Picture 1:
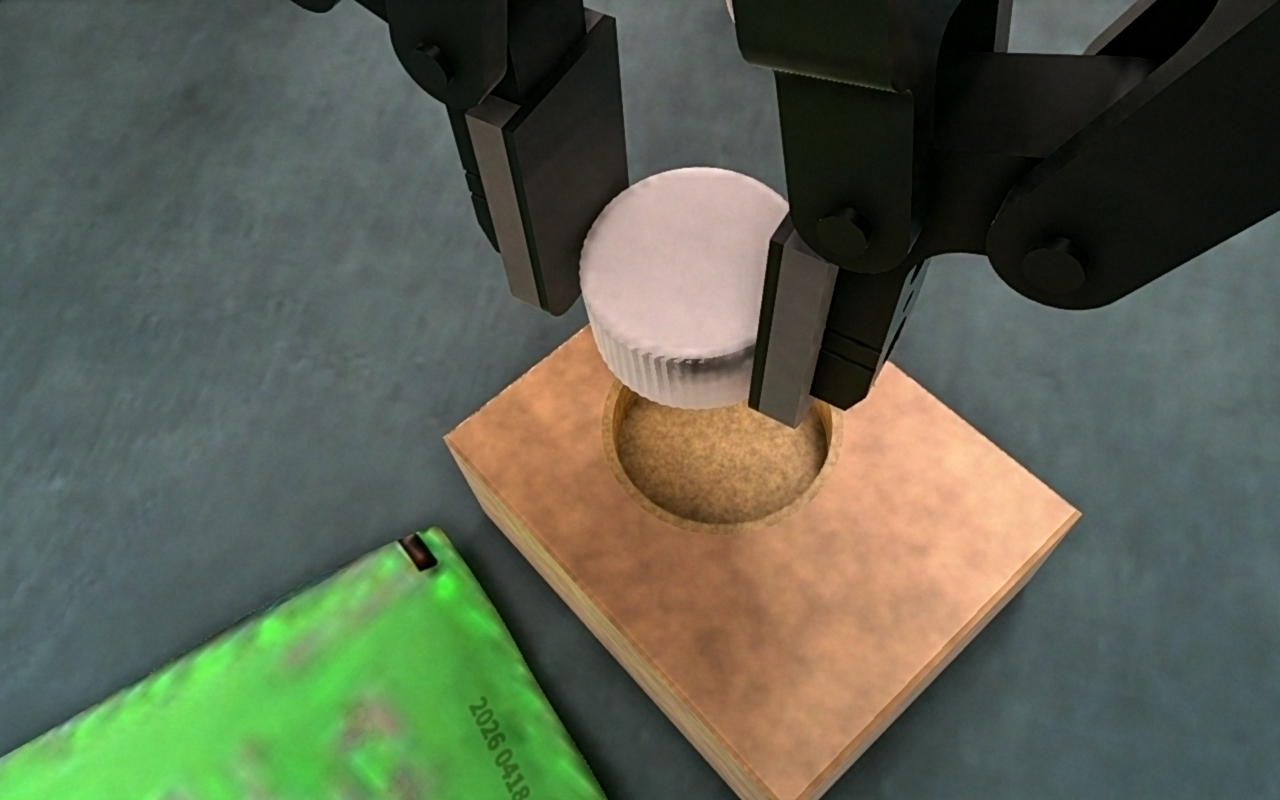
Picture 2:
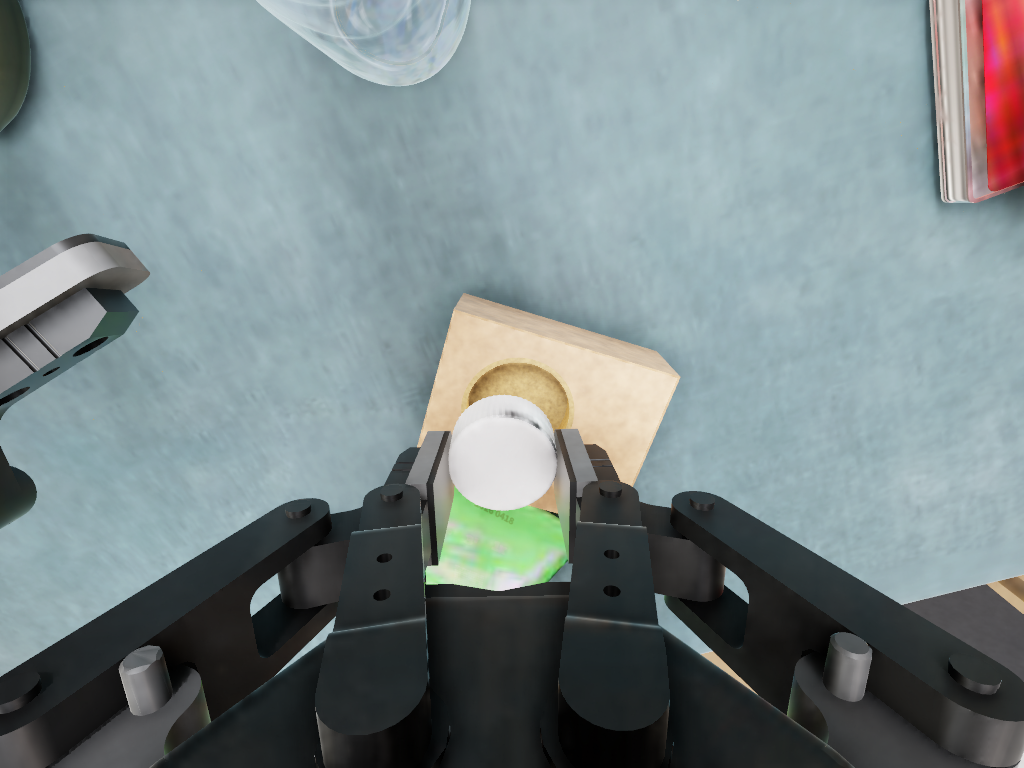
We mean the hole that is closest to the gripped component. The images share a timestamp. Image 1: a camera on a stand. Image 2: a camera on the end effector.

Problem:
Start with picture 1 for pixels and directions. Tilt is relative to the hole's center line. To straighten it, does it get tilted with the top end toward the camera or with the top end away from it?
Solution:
Top away
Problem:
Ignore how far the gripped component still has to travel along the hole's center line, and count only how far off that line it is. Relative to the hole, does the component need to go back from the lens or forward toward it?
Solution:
Forward toward the lens, 3.8 mm.
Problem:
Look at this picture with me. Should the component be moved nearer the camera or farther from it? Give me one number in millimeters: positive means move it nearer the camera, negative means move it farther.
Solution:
+3.8 mm
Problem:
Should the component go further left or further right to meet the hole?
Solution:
right
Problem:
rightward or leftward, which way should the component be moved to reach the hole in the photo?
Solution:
rightward
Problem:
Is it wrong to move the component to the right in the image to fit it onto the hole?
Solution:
No
